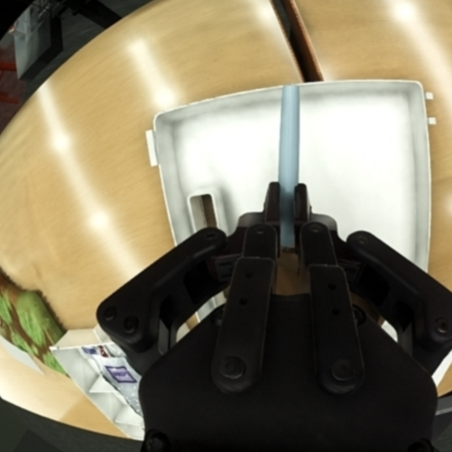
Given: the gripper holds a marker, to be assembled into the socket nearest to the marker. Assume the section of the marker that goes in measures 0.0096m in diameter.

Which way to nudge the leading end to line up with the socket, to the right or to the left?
right

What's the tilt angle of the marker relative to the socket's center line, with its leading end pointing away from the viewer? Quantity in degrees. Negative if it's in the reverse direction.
21

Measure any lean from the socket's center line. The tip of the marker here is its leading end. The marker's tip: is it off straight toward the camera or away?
Away, by 21°.

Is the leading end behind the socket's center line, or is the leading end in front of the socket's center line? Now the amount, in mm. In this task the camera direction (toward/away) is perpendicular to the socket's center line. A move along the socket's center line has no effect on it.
in front, 2 mm

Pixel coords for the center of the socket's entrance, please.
(290, 250)

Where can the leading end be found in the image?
(286, 249)

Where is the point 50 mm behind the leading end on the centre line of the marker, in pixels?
(288, 179)

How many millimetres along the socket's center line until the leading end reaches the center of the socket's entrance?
1 mm

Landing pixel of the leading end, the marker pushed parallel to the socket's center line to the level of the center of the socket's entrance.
(286, 251)

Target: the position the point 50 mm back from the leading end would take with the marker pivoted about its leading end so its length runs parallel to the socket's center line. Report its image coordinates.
(287, 170)

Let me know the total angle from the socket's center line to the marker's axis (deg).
21°
